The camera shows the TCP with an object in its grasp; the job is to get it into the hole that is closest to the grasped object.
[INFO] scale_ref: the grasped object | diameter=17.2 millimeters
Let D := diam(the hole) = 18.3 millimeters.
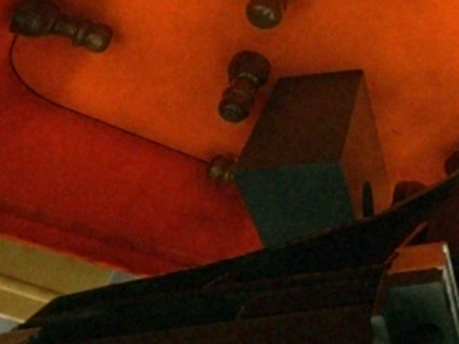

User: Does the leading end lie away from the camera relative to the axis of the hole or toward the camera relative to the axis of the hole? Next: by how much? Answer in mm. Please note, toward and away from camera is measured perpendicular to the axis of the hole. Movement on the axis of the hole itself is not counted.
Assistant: Hard to tell from this view: somewhere between 2.0 mm toward and 8.0 mm away. A closer look or another angle would help.
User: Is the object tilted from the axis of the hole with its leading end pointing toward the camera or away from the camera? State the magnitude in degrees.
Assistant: Away, 14.2°
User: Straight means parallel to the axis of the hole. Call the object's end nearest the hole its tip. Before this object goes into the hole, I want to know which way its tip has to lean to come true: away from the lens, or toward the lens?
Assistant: Toward the lens
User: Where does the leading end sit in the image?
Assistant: (401, 204)
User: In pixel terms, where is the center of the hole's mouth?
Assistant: (368, 205)
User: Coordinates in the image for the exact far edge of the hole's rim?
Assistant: (373, 205)
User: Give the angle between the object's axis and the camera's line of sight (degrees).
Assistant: 66.5°
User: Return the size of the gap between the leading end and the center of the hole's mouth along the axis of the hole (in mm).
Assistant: 12.1 mm
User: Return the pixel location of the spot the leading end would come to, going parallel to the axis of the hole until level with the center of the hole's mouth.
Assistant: (368, 207)
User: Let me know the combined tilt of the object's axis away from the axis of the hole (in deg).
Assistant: 14.5°
